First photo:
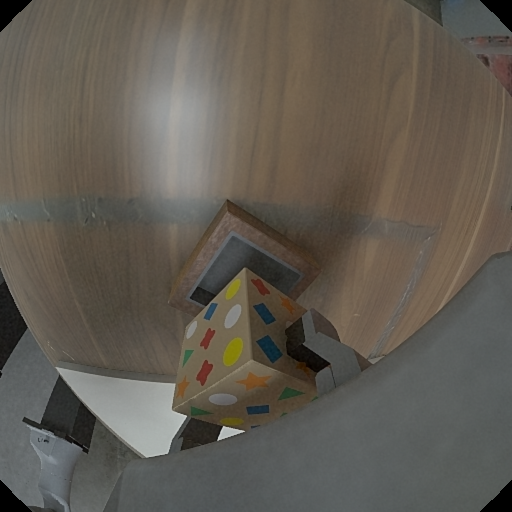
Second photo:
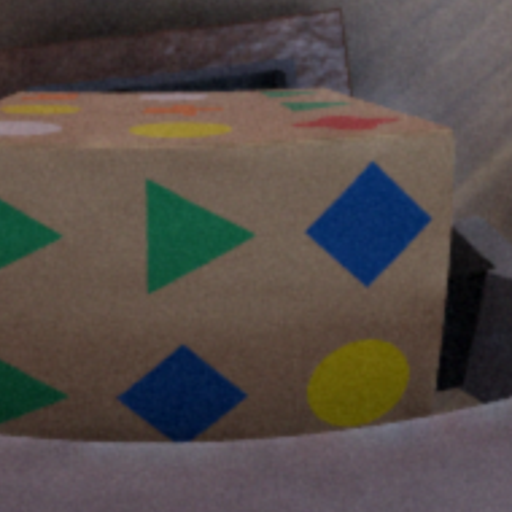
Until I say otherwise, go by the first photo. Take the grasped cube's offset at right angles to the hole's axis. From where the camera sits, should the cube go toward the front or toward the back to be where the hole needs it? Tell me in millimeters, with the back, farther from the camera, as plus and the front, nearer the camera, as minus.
-1.1 mm
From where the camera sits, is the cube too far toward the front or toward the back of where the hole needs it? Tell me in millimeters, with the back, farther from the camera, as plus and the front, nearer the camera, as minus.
+1.1 mm
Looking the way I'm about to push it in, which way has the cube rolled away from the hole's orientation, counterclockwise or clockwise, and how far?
Clockwise, 6°.
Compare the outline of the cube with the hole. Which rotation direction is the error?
Clockwise
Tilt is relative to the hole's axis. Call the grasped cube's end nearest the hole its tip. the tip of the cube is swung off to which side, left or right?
right
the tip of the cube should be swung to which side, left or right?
left
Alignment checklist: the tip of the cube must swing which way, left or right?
left
